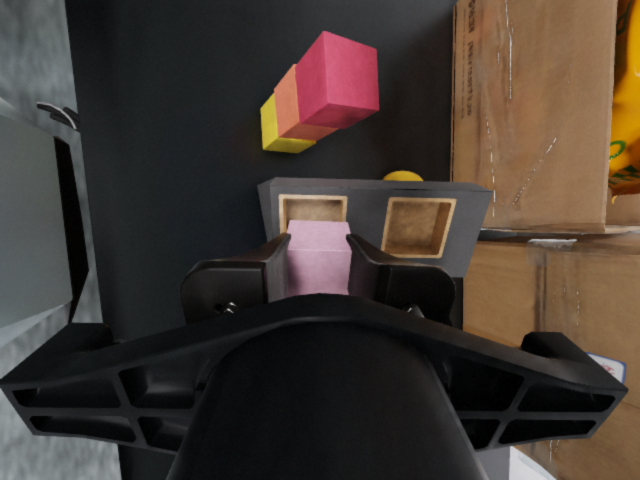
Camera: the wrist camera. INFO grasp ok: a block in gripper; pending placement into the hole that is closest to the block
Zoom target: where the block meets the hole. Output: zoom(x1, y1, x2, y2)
zoom(250, 180, 370, 300)
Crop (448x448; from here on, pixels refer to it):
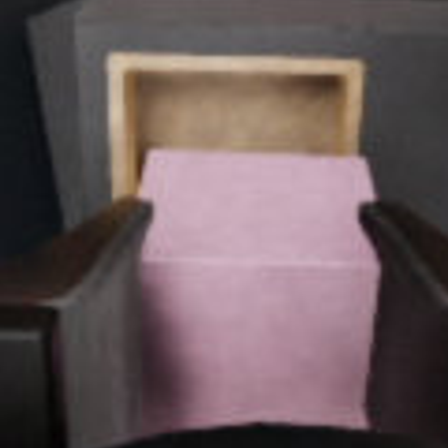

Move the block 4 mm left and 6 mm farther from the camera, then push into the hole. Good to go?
No. That move goes the wrong way. Swing the block's back end 4° closer to the camera, pivoting on its leading end. Shift the block 4 mm left and 6 mm closer to the camera. Then push it straight in.

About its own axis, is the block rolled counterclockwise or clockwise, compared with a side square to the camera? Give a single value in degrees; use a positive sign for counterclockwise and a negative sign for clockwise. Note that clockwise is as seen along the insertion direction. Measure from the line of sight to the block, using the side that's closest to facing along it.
-3
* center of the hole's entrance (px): (233,176)
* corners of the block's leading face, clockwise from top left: (145,147), (366,154), (347,332), (148,327)
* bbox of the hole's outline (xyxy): [121, 68, 348, 273]
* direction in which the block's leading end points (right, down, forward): [-0.01, -0.50, 0.87]
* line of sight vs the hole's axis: 22°
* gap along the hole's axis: 15 mm
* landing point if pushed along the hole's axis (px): (252,208)
